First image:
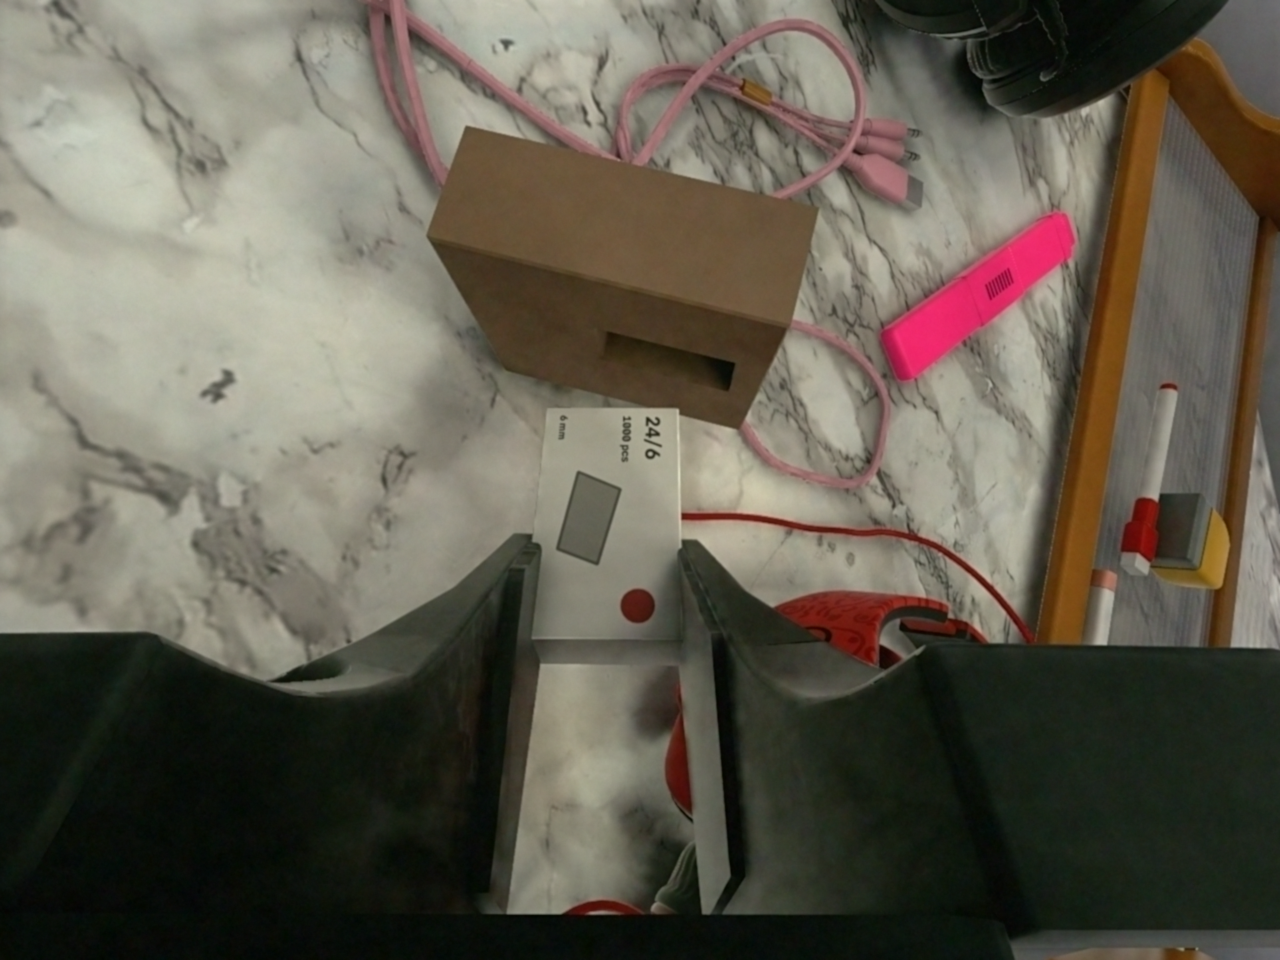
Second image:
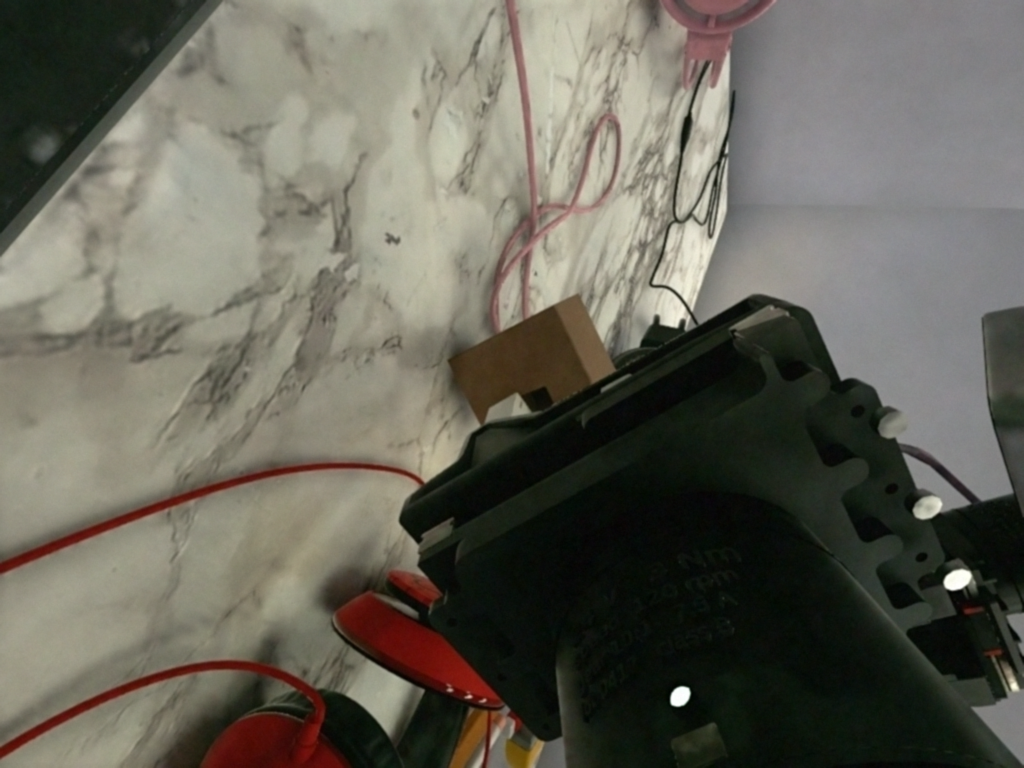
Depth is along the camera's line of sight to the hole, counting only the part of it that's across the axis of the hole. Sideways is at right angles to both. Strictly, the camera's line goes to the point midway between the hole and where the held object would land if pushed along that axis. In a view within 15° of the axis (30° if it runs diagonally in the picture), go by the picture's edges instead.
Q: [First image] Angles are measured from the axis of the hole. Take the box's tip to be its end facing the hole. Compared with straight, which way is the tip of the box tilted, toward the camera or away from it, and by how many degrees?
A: Away from the camera, 23°
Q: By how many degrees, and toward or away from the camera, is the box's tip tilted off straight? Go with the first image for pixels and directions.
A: 23 degrees, away from the camera.
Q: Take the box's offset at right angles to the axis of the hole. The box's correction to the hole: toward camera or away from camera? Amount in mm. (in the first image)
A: Away from camera, 1.1 mm.
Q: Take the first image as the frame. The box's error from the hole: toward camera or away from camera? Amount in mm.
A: Toward camera, 1.1 mm.
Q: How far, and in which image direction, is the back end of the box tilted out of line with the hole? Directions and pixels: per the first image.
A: 11° to the right
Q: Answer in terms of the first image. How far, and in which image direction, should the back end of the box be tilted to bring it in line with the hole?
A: 11° to the left
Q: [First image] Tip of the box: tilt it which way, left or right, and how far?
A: 11° to the right
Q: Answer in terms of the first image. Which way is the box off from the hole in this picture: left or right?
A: left
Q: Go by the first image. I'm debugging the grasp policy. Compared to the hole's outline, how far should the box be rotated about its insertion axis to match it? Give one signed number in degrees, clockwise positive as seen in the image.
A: 2°
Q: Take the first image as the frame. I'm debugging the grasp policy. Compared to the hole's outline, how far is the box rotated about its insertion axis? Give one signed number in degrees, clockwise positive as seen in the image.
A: -2°
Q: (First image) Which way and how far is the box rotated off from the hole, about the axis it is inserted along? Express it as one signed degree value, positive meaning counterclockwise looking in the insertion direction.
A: +2°
